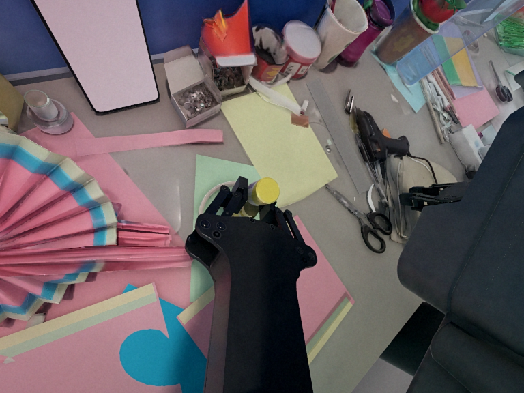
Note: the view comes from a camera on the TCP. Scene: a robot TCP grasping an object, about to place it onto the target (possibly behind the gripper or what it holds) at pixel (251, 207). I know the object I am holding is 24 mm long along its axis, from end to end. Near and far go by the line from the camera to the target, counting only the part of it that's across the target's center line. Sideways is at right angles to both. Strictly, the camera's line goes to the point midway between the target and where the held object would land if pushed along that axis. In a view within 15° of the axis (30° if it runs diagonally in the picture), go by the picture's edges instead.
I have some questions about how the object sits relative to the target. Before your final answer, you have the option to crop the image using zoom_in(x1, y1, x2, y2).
zoom_in(210, 140, 310, 240)
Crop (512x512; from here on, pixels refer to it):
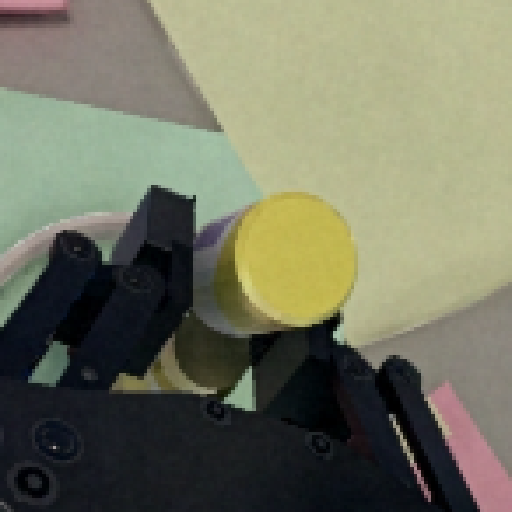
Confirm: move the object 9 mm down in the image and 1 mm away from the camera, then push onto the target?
No. Swing the object's back end 6° up in the image, pivoting on its leading end. Then make that move, and slide it straight on.
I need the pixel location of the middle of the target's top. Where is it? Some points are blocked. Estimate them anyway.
(213, 347)
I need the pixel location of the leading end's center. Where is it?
(238, 275)
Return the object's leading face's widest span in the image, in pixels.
122
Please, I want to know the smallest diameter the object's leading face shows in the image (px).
111
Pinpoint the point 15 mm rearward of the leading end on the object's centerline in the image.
(276, 264)
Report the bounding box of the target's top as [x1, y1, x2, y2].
[173, 306, 253, 389]
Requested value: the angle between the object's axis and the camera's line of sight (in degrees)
24
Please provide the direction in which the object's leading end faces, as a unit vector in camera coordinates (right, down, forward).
[-0.42, 0.11, 0.90]
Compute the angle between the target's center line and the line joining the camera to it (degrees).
21
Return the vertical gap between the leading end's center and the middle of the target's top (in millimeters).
28
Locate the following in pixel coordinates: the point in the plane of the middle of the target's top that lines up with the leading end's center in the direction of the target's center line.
(188, 306)
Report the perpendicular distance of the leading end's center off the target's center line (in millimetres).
9
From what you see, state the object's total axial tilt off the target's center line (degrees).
6
